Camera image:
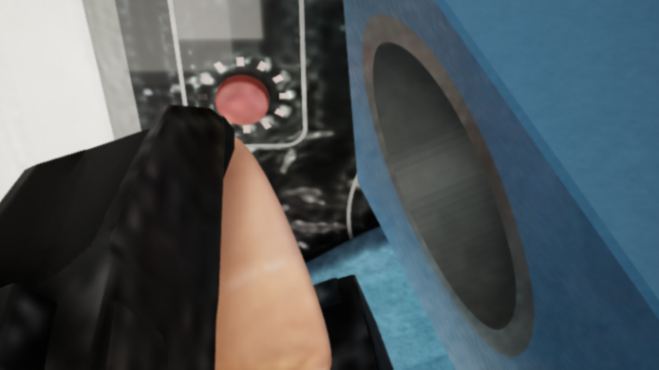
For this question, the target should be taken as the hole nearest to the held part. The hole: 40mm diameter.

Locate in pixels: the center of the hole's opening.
[435, 186]
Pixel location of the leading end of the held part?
[283, 251]
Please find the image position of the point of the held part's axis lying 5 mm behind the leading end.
[251, 264]
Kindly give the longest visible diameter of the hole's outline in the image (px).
310
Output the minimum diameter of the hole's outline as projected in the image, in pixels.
84
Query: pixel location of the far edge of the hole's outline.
[404, 199]
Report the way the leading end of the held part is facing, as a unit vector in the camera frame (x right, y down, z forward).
[0.90, -0.36, 0.23]
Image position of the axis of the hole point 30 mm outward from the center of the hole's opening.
[222, 272]
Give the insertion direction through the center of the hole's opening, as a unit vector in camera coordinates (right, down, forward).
[0.92, -0.36, 0.13]
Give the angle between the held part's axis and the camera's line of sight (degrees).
81
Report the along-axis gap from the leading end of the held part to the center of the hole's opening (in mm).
21
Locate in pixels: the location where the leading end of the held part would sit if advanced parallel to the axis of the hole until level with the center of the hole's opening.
[414, 198]
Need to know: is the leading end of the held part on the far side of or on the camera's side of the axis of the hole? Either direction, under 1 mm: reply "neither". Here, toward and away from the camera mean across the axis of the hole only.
far side
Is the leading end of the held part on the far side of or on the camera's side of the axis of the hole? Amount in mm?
13 mm to the far side
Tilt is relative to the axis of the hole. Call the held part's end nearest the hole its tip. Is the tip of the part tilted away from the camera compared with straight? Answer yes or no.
yes
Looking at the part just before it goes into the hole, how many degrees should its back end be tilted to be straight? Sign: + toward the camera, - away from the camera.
-6°
